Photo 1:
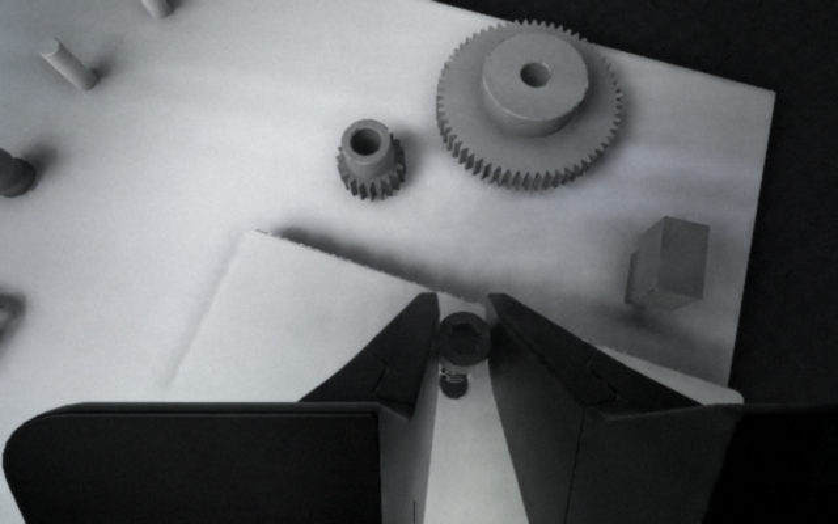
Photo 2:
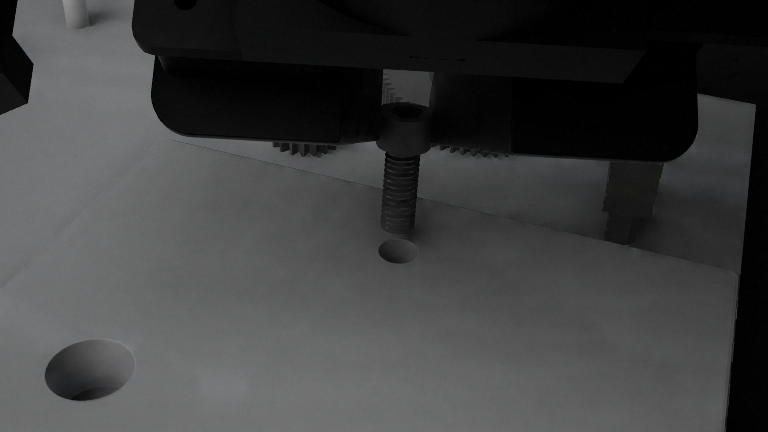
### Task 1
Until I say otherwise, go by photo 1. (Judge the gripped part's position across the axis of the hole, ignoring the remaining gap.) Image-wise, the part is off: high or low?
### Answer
High

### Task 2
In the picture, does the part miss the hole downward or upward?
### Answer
It misses upward in the picture.

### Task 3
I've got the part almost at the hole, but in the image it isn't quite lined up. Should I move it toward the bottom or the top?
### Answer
bottom

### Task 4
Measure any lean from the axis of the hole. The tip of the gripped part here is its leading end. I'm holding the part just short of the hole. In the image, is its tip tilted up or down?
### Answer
Down
